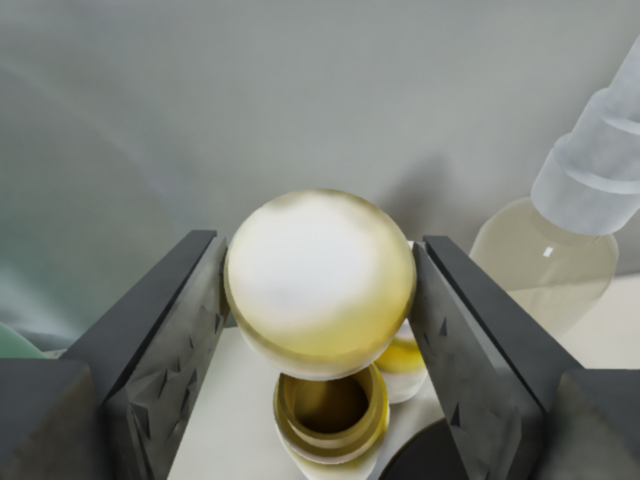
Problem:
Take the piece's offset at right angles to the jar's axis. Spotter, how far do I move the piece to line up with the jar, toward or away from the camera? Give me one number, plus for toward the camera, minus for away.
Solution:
+5.3 mm
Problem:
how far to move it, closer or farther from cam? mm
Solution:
closer, 5.3 mm
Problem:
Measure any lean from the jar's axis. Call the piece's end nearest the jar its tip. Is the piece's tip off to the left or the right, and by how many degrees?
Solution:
The left, 4°
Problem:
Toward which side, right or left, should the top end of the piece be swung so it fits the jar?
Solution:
left
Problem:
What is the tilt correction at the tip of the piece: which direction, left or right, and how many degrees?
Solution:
Right, 4°
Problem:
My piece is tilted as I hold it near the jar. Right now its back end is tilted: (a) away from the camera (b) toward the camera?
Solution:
b
